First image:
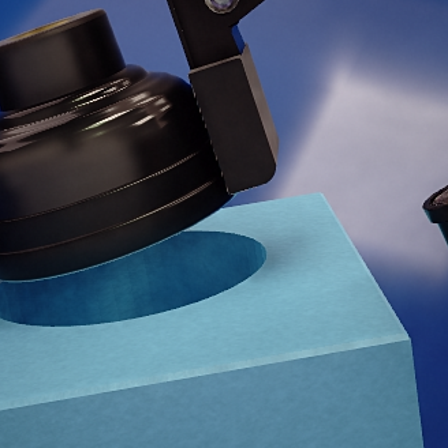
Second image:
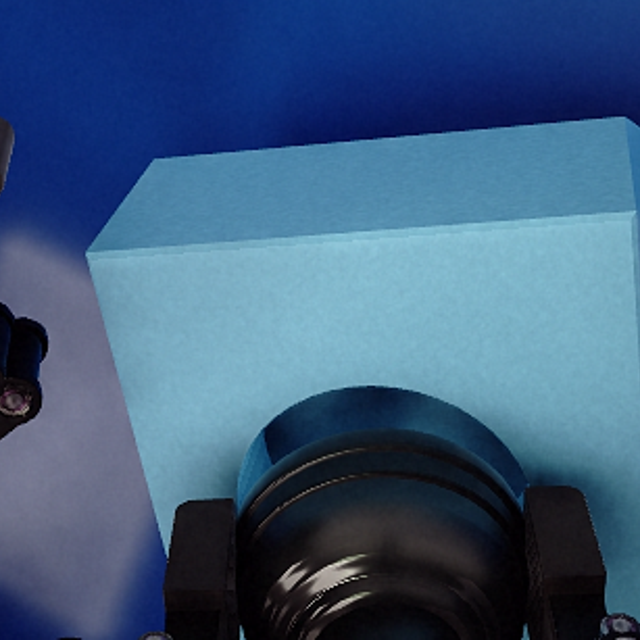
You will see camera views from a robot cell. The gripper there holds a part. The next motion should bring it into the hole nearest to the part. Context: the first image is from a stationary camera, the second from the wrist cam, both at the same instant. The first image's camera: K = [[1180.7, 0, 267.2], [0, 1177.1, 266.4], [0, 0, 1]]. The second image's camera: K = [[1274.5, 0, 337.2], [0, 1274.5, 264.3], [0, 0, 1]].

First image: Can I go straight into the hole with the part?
Not yet. Tilt the part's rear end 10° right, pivoting on its leading end. Then push it straight in.

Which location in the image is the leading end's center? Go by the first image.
(116, 225)

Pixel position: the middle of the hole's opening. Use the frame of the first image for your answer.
(128, 273)

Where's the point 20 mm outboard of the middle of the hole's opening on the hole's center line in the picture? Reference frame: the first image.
(103, 148)

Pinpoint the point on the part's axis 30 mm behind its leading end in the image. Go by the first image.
(44, 37)

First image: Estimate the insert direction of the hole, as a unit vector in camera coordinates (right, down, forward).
[0.15, 0.94, 0.30]

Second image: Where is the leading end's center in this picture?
(378, 548)

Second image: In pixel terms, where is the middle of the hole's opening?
(383, 512)

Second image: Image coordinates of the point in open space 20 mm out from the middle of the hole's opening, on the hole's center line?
(364, 607)

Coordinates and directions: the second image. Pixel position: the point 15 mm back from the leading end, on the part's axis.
(384, 623)

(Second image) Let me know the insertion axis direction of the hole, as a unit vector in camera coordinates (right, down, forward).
[0.15, -0.45, 0.88]

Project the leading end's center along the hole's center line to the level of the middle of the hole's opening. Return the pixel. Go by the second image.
(385, 513)

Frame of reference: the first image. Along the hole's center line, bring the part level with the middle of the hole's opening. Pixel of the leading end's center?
(126, 273)
